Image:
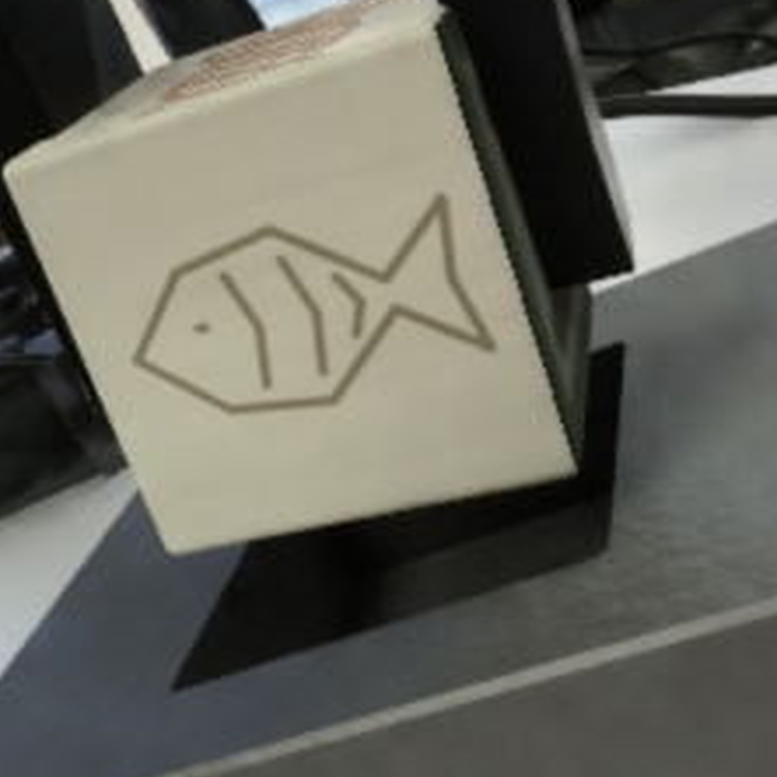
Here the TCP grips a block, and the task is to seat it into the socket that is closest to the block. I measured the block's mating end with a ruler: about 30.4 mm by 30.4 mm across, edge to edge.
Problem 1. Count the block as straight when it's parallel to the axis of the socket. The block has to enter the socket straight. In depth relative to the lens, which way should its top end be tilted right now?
Away from the lens

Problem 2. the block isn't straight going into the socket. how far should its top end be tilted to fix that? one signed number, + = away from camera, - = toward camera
+4.1°

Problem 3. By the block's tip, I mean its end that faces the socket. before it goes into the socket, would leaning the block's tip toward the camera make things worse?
no

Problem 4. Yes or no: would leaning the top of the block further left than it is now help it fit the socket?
yes

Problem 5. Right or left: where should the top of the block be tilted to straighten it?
left

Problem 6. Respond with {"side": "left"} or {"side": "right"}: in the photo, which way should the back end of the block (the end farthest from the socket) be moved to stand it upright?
{"side": "left"}

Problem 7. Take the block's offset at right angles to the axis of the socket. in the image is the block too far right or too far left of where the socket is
too far right

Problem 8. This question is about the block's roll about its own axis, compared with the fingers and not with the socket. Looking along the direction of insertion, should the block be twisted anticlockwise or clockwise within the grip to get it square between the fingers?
anticlockwise

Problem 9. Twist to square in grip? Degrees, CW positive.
-1.9°
